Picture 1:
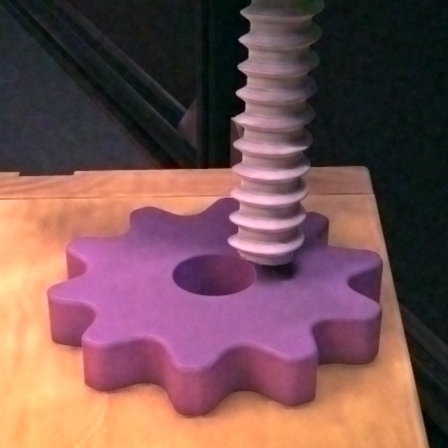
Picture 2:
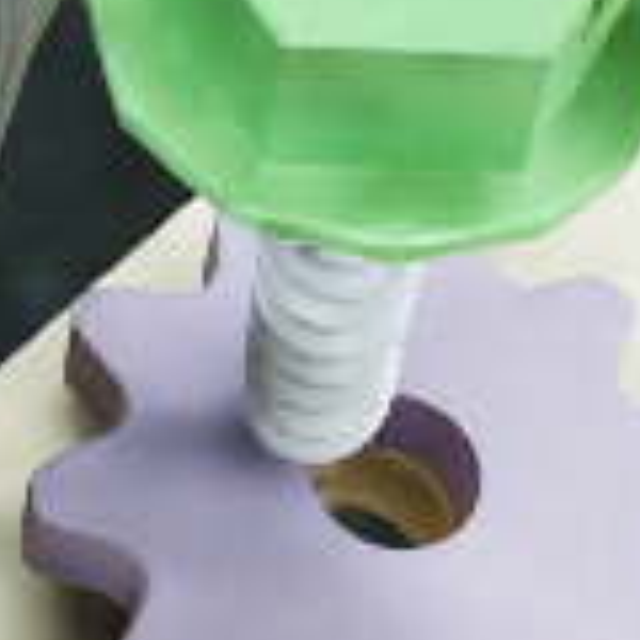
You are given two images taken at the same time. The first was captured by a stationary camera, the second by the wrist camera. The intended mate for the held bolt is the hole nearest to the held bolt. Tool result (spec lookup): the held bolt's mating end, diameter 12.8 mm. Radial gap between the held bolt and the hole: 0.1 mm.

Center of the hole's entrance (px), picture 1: (214, 273)
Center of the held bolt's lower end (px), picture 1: (261, 252)
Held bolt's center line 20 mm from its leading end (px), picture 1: (270, 131)
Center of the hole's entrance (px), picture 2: (396, 468)
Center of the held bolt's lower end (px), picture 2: (313, 400)
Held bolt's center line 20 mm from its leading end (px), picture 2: (338, 263)
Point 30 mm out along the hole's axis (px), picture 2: (494, 245)
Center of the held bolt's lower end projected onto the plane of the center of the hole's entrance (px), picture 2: (306, 420)
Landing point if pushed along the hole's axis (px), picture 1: (261, 268)
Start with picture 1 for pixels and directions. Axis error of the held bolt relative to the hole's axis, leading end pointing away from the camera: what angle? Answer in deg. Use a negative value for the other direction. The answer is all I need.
-6
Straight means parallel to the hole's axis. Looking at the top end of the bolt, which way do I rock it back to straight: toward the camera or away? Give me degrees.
Toward the camera, 6°
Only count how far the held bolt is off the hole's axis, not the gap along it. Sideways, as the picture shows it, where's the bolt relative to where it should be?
Too far right
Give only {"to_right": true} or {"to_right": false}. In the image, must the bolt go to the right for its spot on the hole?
{"to_right": false}
